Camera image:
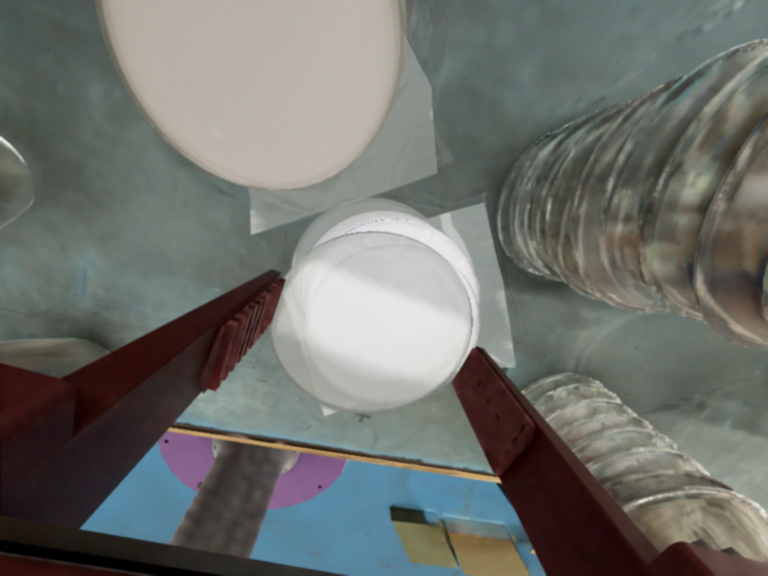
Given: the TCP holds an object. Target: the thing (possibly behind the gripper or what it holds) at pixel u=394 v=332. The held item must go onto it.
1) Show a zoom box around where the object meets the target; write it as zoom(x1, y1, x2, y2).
zoom(150, 110, 510, 470)
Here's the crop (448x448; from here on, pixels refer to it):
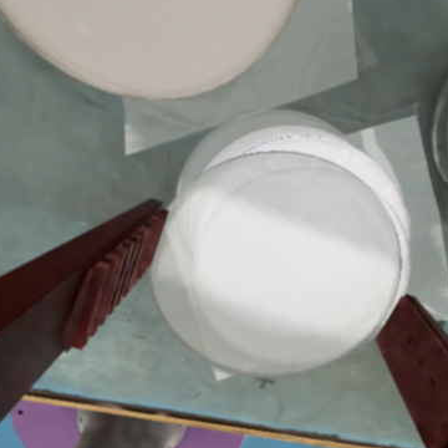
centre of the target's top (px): (303, 276)
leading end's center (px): (277, 275)
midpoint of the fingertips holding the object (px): (281, 279)
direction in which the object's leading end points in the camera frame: [-0.06, -0.31, 0.95]
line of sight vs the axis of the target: 28°
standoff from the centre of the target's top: 10 mm
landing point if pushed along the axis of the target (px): (276, 263)

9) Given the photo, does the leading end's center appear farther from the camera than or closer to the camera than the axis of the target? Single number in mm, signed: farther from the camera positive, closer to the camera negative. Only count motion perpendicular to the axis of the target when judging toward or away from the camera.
-7

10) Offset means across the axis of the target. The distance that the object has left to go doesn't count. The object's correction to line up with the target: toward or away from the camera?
Away

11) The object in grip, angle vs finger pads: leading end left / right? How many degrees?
Unclear from this view: somewhere between 15° left and 20° right. I'd look again from closer, or from another side.
